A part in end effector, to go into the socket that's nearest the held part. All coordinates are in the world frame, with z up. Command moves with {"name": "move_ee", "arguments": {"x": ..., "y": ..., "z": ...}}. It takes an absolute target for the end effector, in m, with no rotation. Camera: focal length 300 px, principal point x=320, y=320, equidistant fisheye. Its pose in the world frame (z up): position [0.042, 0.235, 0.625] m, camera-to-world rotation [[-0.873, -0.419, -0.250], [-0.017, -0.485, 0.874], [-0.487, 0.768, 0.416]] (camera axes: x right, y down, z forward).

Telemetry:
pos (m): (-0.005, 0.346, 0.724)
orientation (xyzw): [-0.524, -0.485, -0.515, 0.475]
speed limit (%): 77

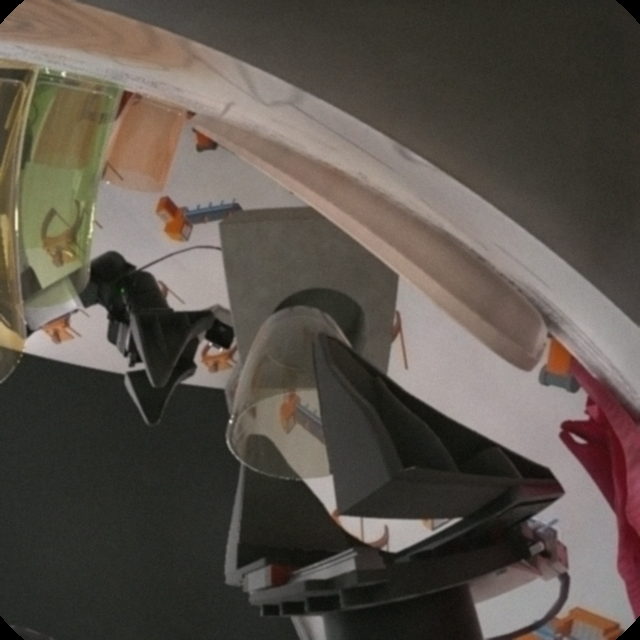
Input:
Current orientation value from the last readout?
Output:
[-0.524, -0.485, -0.515, 0.475]
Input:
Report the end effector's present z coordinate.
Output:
0.724
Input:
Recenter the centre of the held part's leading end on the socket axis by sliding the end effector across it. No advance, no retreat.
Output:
{"name": "move_ee", "arguments": {"x": -0.017, "y": 0.346, "z": 0.720}}
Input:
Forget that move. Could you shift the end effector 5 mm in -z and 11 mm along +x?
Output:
{"name": "move_ee", "arguments": {"x": 0.006, "y": 0.346, "z": 0.719}}
